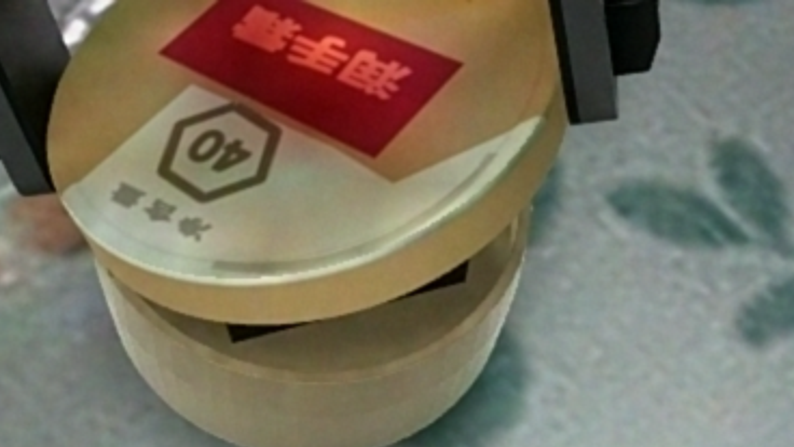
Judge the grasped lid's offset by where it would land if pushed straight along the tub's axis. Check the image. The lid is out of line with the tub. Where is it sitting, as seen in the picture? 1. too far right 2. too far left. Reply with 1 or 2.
1
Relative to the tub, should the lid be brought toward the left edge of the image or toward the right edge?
It should be brought toward the left edge.
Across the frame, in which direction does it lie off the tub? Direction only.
right
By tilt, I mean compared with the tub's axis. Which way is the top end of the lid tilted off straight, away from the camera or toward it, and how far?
Away from the camera, 10 degrees
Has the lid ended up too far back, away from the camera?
Yes
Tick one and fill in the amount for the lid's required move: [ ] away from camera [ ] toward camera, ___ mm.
Toward camera, 0.6 mm
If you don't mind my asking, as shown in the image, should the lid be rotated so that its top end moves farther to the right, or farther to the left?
Its top end should move 17° farther to the right.
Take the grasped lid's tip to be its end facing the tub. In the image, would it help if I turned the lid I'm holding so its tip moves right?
No
